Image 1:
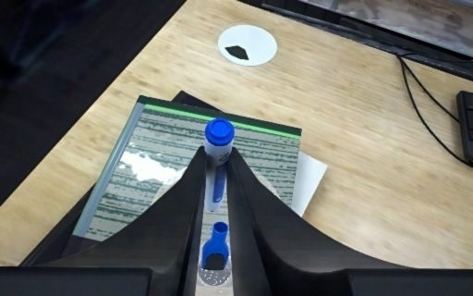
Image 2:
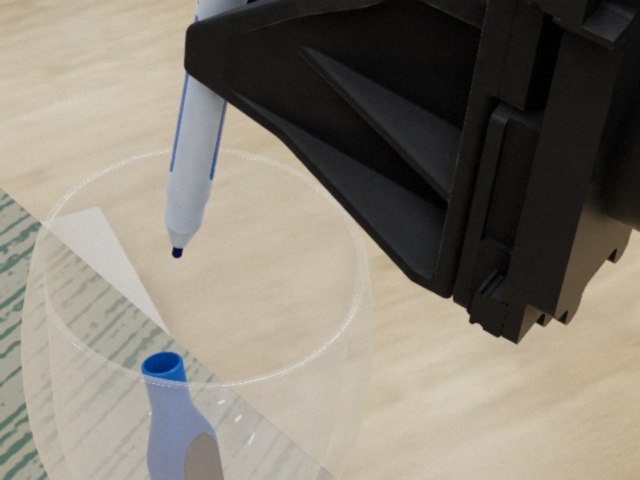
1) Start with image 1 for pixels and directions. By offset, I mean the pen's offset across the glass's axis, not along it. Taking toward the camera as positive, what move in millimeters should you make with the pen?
4.8 mm
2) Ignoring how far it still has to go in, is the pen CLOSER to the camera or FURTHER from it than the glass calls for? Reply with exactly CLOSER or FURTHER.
FURTHER
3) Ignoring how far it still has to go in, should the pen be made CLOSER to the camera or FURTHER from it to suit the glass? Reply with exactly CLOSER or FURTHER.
CLOSER
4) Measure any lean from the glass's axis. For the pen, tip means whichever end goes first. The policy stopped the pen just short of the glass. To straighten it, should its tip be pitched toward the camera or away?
Its tip should be pitched toward the camera.
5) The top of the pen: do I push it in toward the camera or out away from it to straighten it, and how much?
Out away from the camera, 6 degrees
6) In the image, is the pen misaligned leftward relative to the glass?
Yes
